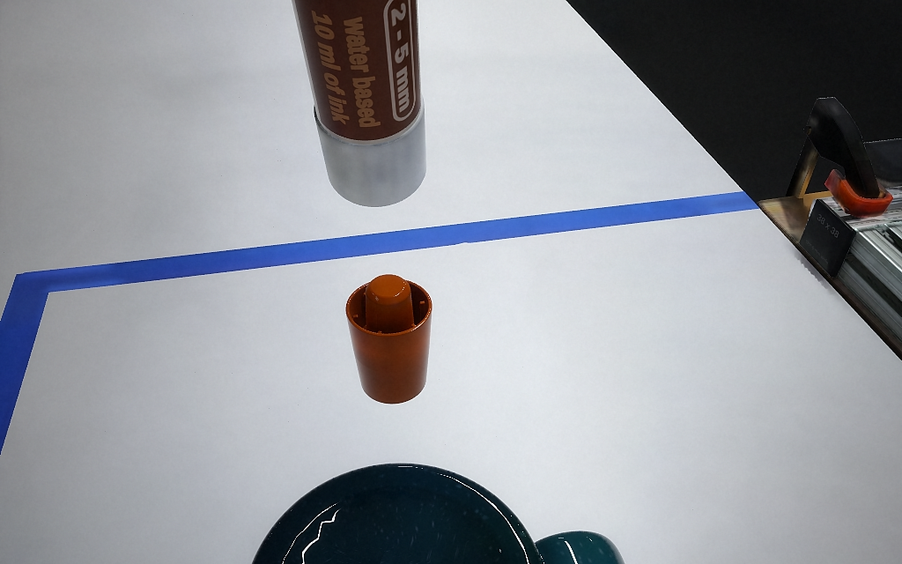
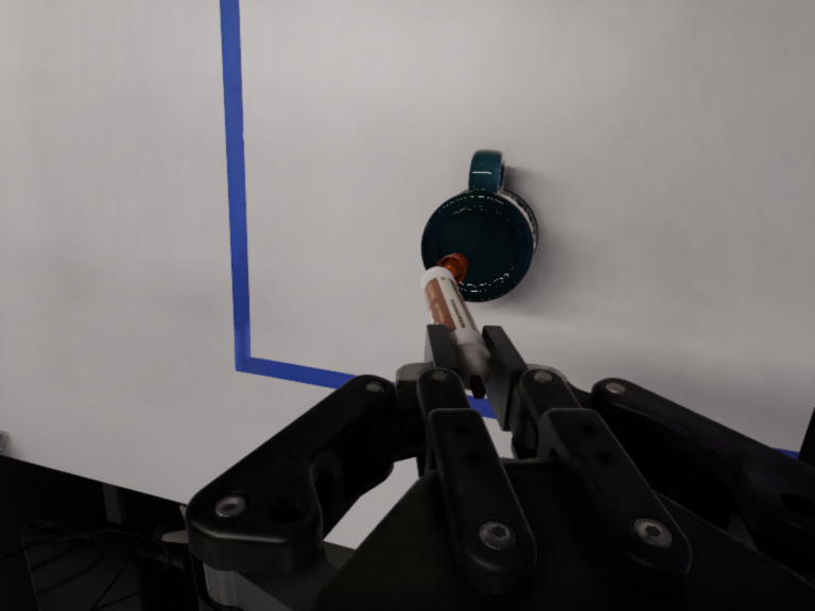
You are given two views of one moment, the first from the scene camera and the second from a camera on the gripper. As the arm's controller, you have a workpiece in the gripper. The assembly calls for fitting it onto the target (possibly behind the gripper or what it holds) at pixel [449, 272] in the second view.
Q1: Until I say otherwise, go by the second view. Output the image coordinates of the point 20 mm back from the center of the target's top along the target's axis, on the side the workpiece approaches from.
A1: [442, 279]

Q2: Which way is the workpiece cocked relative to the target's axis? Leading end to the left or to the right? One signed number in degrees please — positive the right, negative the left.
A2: -18

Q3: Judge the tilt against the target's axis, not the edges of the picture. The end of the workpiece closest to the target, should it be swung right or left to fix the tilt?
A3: It should be swung right.

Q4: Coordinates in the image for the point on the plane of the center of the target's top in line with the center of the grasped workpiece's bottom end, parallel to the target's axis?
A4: [446, 272]

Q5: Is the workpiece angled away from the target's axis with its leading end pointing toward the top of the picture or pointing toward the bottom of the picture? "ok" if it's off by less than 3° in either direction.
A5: Up

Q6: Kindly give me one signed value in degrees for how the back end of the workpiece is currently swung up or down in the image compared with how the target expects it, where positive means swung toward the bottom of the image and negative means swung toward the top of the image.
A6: +6°

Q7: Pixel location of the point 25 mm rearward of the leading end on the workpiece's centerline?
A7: [443, 298]

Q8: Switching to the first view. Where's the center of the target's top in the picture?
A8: [387, 285]

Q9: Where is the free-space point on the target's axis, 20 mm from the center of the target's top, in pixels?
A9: [383, 203]

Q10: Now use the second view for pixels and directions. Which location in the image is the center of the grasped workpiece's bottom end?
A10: [437, 282]

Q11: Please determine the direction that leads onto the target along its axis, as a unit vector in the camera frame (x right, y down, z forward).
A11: [0.26, -0.26, 0.93]

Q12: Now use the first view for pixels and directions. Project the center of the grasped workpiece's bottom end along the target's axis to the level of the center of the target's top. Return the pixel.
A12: [384, 280]

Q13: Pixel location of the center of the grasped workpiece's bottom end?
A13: [377, 167]

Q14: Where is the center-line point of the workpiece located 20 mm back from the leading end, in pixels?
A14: [366, 86]

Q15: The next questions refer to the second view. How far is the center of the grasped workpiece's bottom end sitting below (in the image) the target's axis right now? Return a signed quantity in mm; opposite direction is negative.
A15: +0.3
